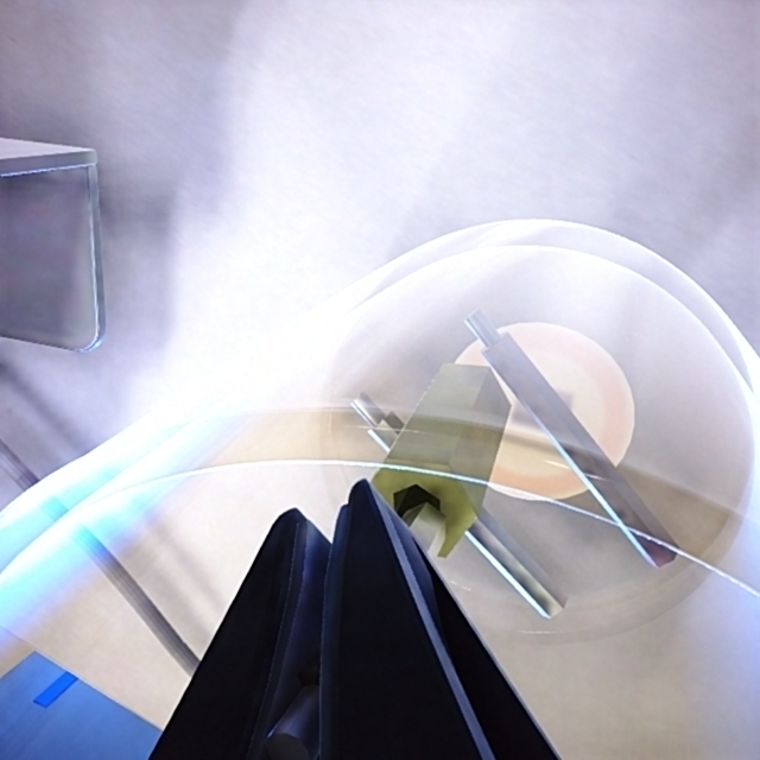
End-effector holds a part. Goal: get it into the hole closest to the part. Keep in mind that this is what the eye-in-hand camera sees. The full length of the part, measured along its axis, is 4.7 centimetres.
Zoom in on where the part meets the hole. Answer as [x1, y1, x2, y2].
[360, 460, 500, 600]
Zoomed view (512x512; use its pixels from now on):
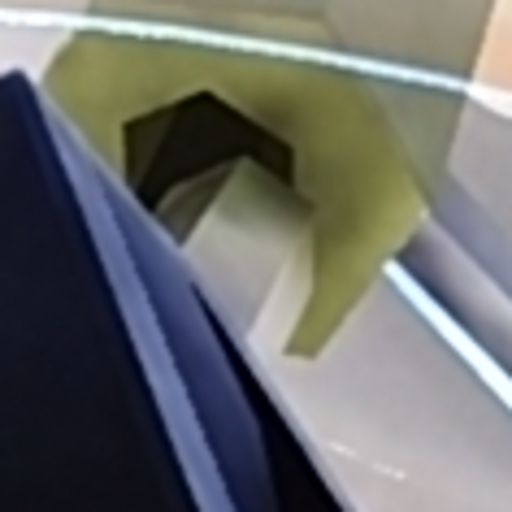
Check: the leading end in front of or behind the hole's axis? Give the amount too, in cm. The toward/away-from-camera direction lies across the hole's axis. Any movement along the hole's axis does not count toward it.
Behind, 0.1 cm
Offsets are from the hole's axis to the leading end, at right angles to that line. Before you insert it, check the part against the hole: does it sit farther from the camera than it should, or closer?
Farther
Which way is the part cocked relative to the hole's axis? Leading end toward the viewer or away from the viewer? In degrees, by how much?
Away, 15 deg
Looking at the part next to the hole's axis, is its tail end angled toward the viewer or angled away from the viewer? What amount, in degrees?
Toward, 15 deg
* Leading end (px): (241,237)
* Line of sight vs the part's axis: 19 deg
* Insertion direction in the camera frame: [0.28, -0.34, 0.90]
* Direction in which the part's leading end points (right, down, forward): [0.23, -0.09, 0.97]
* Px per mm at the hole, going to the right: 30.2
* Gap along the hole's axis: 0.1 cm
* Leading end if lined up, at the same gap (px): (199,199)
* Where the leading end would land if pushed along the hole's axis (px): (249,218)
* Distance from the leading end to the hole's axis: 0.2 cm
